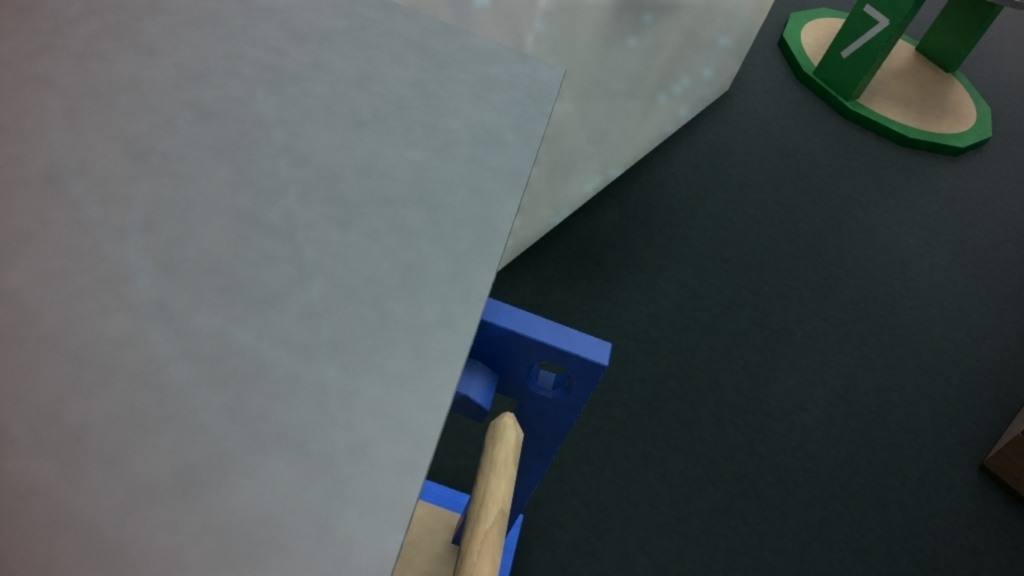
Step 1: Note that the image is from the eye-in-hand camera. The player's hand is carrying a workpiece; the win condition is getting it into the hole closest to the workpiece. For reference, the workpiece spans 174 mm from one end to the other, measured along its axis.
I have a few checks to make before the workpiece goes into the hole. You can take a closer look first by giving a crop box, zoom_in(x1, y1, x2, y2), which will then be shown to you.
zoom_in(400, 320, 600, 520)
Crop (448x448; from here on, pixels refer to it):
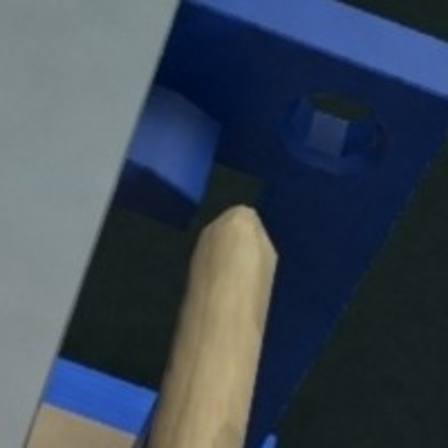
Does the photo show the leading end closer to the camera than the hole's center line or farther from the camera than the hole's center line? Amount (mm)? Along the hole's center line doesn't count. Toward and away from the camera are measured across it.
farther, 2.7 mm
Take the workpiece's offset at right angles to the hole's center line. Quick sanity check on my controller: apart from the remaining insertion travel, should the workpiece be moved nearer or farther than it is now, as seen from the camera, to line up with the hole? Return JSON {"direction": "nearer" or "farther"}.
{"direction": "nearer"}
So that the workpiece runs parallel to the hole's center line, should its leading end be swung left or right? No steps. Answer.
right
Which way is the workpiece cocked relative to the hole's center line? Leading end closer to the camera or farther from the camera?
farther
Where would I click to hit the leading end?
[242, 217]
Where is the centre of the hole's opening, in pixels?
[334, 133]
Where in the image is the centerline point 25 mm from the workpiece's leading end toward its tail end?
[207, 386]
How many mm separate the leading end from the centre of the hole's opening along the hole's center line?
12.1 mm
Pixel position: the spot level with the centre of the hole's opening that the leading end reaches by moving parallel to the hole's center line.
[266, 131]
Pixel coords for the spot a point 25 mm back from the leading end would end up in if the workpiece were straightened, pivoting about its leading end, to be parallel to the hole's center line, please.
[185, 418]
